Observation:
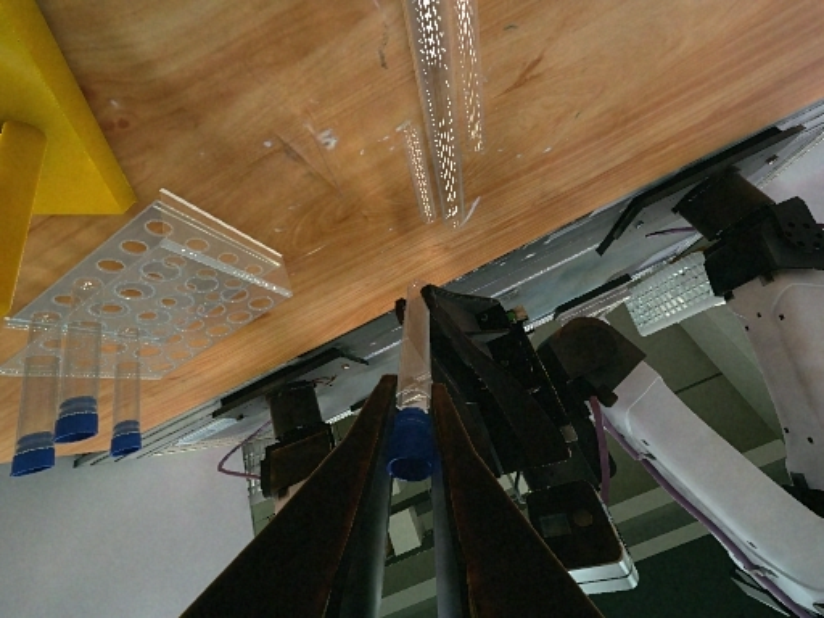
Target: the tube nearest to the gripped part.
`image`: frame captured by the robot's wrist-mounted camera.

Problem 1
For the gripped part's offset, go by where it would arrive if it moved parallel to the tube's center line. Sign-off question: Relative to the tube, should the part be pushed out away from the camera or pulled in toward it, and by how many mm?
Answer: In toward the camera, 2.1 mm
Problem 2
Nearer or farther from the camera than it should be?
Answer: farther
